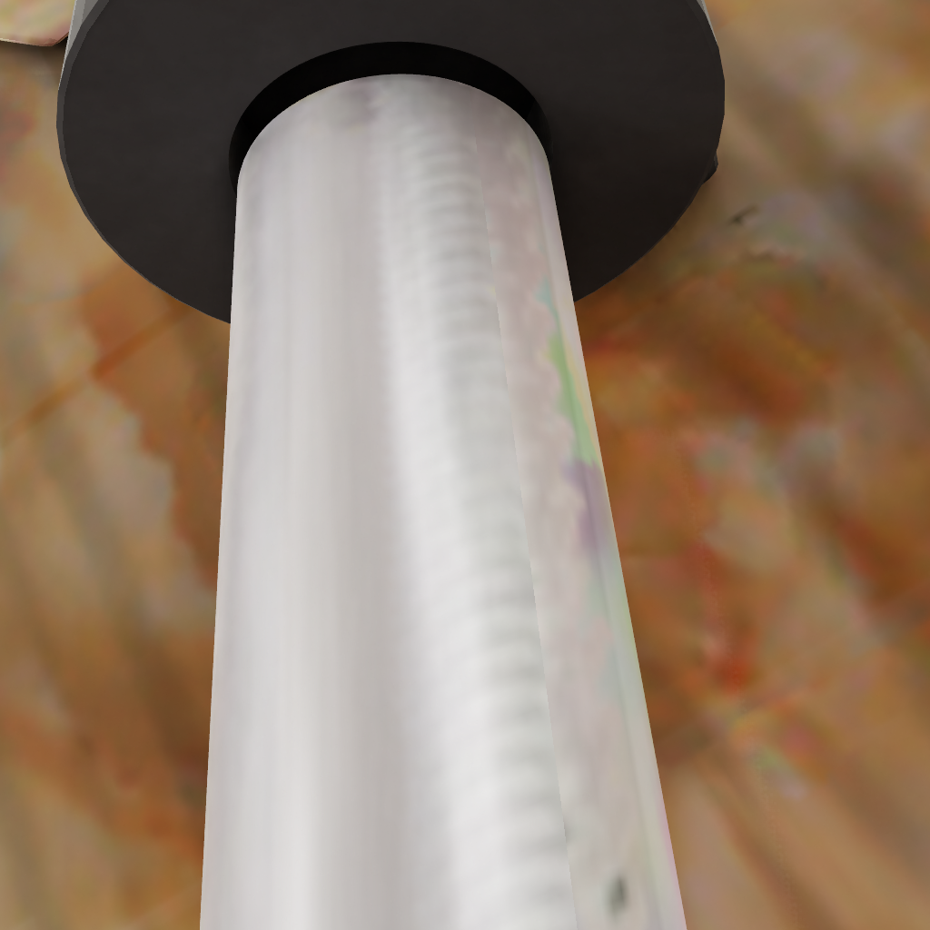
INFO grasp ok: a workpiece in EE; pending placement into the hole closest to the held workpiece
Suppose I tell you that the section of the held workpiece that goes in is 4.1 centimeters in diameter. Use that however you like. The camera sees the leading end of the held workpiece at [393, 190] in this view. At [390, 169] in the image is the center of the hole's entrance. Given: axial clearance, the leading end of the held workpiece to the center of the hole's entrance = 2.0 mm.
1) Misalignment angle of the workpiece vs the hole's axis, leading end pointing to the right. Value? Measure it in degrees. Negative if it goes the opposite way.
0
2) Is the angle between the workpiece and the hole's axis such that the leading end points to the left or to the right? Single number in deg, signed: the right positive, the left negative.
0
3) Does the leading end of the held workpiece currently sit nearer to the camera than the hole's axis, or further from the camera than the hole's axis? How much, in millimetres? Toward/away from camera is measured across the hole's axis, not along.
further, 1.9 mm
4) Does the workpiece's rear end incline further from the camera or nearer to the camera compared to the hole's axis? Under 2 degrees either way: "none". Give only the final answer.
none
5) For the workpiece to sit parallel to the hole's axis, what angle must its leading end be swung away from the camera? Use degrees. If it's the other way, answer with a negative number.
-1
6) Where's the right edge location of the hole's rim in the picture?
[552, 160]
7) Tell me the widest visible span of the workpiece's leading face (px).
312 px
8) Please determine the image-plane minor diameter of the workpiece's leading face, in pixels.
217 px
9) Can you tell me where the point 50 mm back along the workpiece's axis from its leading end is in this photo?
[415, 534]
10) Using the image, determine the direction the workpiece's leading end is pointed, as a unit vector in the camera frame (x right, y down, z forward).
[-0.03, -0.82, 0.57]
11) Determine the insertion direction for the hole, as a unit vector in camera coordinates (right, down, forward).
[-0.03, -0.83, 0.56]
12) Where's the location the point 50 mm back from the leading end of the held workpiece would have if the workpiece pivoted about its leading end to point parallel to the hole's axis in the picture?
[412, 539]
